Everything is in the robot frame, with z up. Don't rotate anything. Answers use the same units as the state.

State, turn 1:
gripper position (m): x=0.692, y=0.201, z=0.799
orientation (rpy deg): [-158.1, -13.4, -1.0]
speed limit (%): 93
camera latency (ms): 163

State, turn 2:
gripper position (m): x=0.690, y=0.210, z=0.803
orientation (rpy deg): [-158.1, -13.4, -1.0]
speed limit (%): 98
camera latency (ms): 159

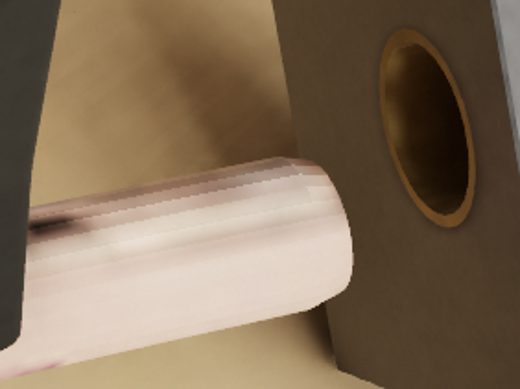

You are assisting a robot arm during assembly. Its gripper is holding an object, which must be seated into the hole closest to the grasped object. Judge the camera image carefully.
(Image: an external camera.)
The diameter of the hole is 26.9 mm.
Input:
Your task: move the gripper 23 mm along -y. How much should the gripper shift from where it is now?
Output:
x=0.000, y=-0.023, z=0.000
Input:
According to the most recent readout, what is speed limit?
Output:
98%
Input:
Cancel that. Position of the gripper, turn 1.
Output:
x=0.692, y=0.201, z=0.799
